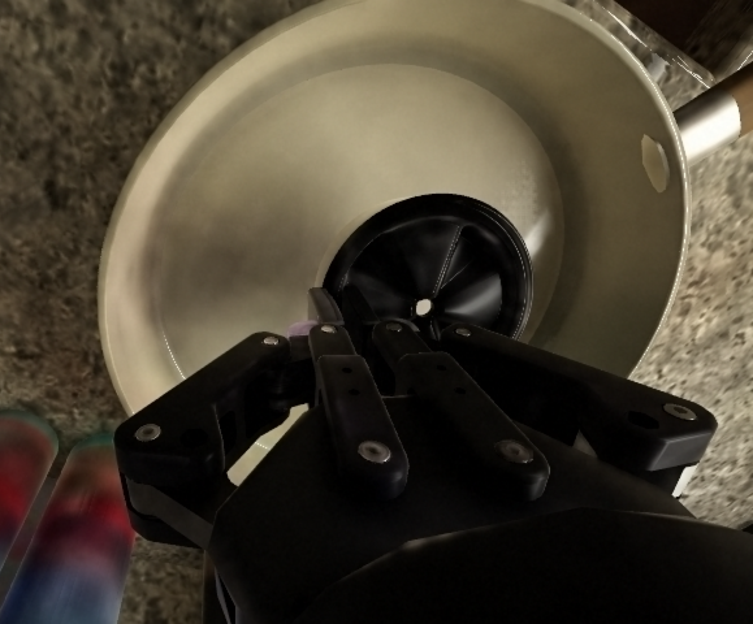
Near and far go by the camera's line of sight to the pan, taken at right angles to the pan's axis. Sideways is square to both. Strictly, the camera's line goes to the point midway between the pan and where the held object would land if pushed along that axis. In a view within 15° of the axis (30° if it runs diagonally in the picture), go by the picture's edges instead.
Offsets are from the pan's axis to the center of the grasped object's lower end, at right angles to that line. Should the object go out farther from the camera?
Yes
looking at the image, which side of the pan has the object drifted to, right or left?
right
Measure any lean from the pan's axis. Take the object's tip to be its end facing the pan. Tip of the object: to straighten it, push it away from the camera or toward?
Toward
